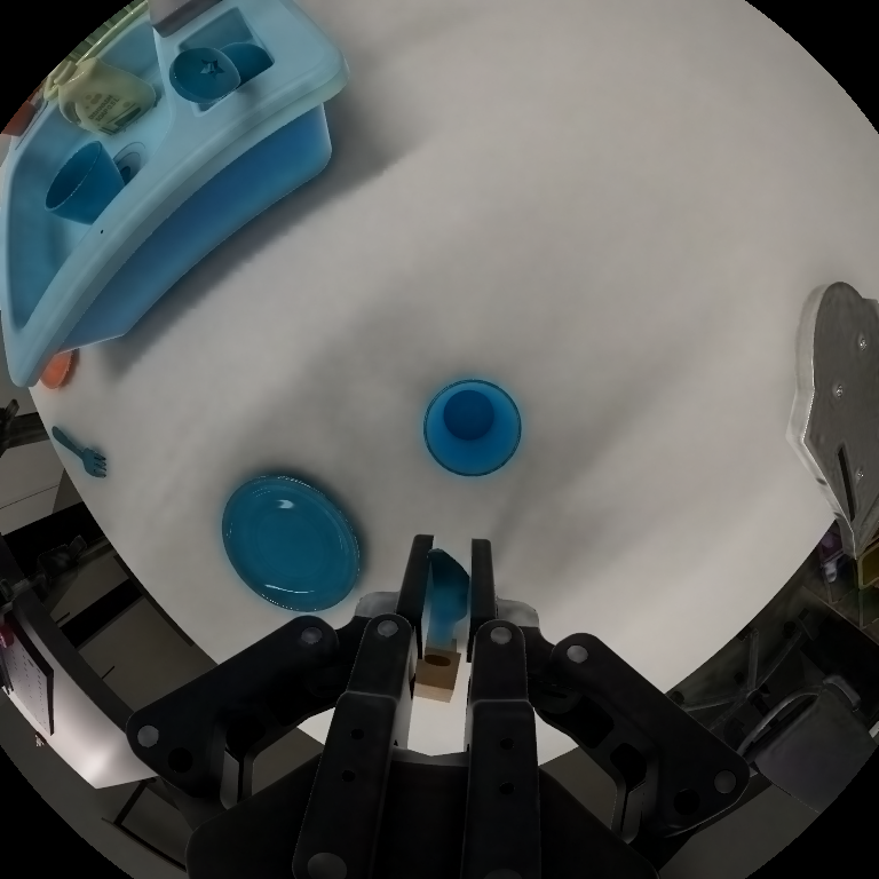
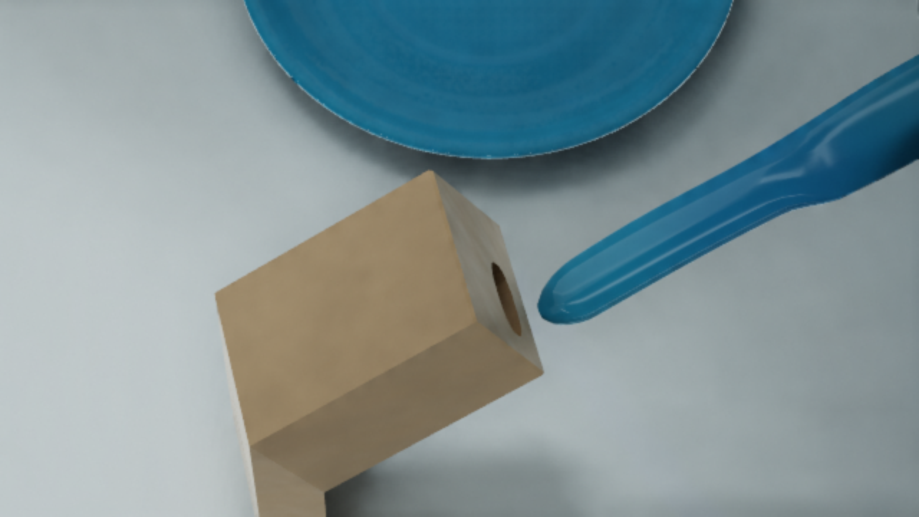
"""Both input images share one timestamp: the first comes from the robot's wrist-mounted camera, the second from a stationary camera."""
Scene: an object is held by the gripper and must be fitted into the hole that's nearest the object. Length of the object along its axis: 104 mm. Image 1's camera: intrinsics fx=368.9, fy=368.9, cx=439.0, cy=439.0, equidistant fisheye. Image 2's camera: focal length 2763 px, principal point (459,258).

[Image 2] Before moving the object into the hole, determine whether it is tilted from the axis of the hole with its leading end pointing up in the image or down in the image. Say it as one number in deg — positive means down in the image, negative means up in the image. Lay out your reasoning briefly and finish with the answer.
Leading end at (541,311)
50 mm back along its center line: (801,164)
If it were straight, that would be at (806,166)
The difference has a component of 3.9 px up in the image
At about 6.35 px/mm, that's 3.9 / 6.35 = 0.6 mm
Its tail end leans asin(0.6 / 50) = 1° that way, so its leading end points down in the image
Final answer: 1
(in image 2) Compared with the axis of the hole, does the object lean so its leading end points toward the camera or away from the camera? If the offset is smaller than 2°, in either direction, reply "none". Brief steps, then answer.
If it were straight, the object would be seen about 73° from end-on
It's seen about 70° from end-on
Its tail end leans 73 - 70 = 3° toward the camera, so its leading end points away from the camera
Final answer: Away
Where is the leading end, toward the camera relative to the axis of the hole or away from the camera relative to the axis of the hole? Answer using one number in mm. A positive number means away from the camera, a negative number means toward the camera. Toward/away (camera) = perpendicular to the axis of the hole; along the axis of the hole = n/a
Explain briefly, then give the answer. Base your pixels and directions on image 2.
Image 2: leading end at (541,311), hole at (506,299)
Image 1: leading end at (439,644), hole at (437,660)
Let g be the gap along the axis, d the offset away from image 2's camera, and s the offset downward in image 2
s ≈ 4.5 mm
In image 2 it looks 4.0 mm out along the axis: 0.95 g + 0.3 d = 4.0
In image 1 it looks 8.9 mm out along the axis: 0.27 g + 0.86 d + 0.44 s = 8.9
Solving: g = 1.9 mm, d = 7.5 mm
Final answer: 7.5
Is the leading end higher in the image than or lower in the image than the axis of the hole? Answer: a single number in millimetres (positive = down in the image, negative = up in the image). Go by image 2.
4.5
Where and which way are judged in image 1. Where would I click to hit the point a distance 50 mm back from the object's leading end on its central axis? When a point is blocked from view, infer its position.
(443,614)
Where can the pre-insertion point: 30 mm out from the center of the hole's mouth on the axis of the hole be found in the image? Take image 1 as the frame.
(438,643)
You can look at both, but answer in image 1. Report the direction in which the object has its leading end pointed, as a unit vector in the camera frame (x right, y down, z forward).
[-0.03, 0.73, 0.68]
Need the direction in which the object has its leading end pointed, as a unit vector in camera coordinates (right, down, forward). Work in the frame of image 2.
[-0.81, 0.47, 0.35]
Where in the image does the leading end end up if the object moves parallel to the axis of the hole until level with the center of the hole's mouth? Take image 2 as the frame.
(531,316)
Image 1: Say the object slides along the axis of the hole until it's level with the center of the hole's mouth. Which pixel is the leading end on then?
(439,645)
